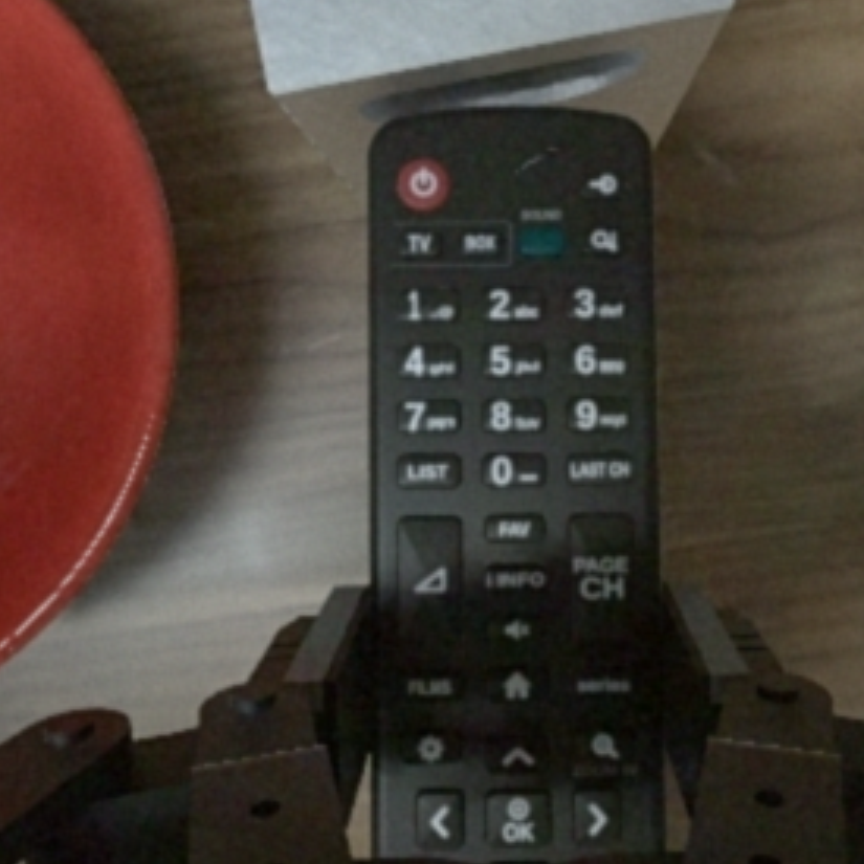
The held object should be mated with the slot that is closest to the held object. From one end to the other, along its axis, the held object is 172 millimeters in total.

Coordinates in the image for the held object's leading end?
[510, 113]
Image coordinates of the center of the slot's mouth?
[503, 93]
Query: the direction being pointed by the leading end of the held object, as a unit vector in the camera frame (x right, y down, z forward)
[-0.01, -1.00, 0.00]
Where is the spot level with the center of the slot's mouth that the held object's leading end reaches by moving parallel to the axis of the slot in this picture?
[505, 88]
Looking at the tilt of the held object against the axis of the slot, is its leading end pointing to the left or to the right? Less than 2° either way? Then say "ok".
Right
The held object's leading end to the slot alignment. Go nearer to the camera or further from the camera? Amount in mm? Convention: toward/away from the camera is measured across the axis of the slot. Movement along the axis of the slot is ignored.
Further, 2.1 mm
